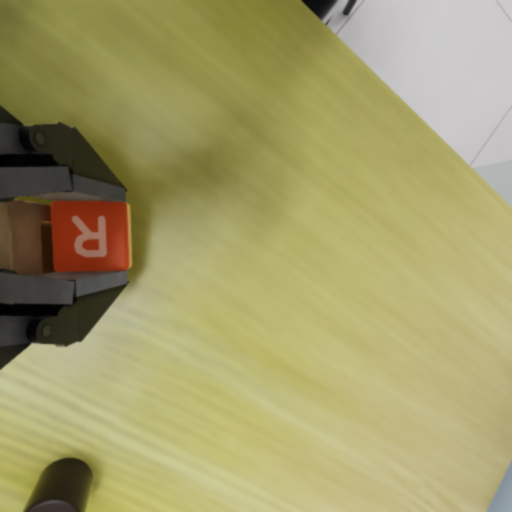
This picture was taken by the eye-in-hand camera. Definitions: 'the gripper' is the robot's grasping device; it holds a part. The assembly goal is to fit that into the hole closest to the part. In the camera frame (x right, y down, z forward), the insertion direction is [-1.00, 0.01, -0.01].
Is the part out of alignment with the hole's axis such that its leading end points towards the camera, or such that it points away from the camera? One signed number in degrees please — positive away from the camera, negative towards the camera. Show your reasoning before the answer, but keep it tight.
If it were straight, the part would be seen about 61° from end-on
It's seen about 73° from end-on
Its rear end leans 73 - 61 = 12° away from the camera, so its leading end points towards the camera
Answer: -12

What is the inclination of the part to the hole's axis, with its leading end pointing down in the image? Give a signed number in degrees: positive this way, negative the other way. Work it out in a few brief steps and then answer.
Leading end at (56, 236)
30 mm back along its center line: (127, 235)
If it were straight, that would be at (123, 236)
The difference has a component of 0.7 px up in the image
At about 2.2 px/mm, that's 0.7 / 2.2 = 0.3 mm
Its rear end leans asin(0.3 / 30) = 1° that way, so its leading end points down in the image
Answer: 1

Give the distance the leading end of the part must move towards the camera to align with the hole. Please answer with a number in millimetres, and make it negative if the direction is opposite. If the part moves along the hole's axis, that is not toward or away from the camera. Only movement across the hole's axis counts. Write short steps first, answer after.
Leading end at (56, 236), hole at (52, 258)
Gap along the axis ≈ 1.2 mm
Pushed straight in, it lands at (53, 236)
Its miss has a component of 1.6 px away from the camera
Scale that way ≈ 1.26 px/mm
Offset = 1.6 / 1.26 = 1.3 mm
Answer: 1.3

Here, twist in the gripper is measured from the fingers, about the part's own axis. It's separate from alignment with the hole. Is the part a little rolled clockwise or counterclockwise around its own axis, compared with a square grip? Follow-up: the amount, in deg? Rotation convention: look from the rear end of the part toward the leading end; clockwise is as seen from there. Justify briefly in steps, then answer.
Across its leading end, its midline runs from (54, 202) to (57, 271)
Square in the fingers, that would run from (54, 202) to (57, 271)
So it's rolled about 0°
Answer: 0°

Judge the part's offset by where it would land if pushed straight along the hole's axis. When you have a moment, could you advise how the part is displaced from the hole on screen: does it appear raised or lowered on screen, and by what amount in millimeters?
Raised, 9.4 mm

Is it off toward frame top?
Yes

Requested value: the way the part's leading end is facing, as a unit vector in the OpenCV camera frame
[-0.98, 0.03, -0.22]

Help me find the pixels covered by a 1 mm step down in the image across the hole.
2.3
